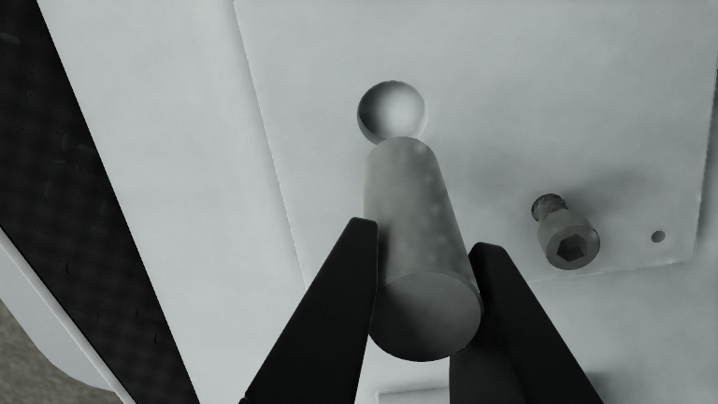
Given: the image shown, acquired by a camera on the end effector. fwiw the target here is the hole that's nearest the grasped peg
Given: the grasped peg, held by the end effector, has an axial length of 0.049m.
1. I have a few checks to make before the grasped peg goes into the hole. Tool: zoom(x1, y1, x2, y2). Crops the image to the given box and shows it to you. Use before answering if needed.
zoom(210, 0, 610, 400)
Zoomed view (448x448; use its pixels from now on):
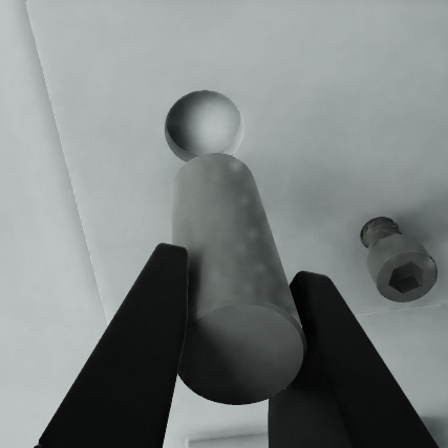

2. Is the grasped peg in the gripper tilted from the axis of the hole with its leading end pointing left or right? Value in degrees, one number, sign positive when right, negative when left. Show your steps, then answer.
Leading end at [213, 191]
30 mm back along its center line: [226, 273]
If it were straight, that would be at [223, 274]
The difference has a component of 3.6 px right
At about 6.81 px/mm, that's 3.6 / 6.81 = 0.5 mm
Its rear end leans asin(0.5 / 30) = 1° that way, so its leading end points left
Answer: -1

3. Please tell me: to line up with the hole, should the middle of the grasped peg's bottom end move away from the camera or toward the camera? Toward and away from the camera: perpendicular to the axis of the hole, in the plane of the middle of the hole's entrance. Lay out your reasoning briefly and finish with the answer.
Leading end at [213, 191], hole at [204, 129]
Gap along the axis ≈ 23.4 mm
Pushed straight in, it lands at [208, 149]
Its miss has a component of 20.2 px away from the camera
Scale that way ≈ 4.28 px/mm
Offset = 20.2 / 4.28 = 4.7 mm
Answer: toward
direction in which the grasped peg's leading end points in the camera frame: [0.00, -0.45, 0.89]
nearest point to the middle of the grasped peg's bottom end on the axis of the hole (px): [208, 169]
